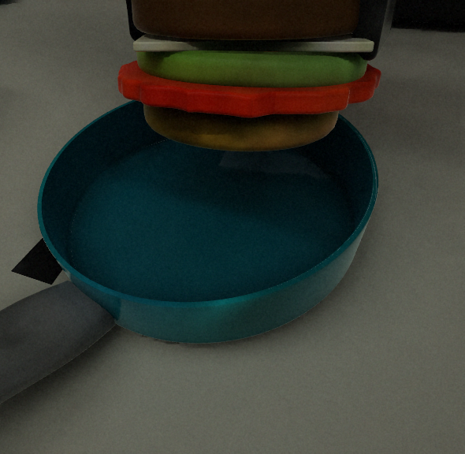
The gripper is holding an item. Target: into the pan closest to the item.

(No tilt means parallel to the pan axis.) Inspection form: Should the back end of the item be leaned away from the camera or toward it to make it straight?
The back end should be leaned 17° toward the camera.
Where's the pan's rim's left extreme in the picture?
[45, 182]
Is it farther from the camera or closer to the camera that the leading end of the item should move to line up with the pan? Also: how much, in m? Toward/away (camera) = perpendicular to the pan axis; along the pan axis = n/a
closer, 0.007 m
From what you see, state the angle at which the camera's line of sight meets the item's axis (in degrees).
74 degrees
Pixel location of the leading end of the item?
[236, 123]
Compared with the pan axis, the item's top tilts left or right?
right
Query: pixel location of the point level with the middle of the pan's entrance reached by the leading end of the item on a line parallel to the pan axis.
[237, 151]
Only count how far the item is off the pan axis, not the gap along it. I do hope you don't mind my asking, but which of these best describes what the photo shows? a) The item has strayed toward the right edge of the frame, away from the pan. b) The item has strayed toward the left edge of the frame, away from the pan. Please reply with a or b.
a
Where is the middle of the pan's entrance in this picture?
[197, 167]
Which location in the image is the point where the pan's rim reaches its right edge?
[366, 149]
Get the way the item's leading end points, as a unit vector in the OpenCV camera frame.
[0.01, 0.87, 0.50]
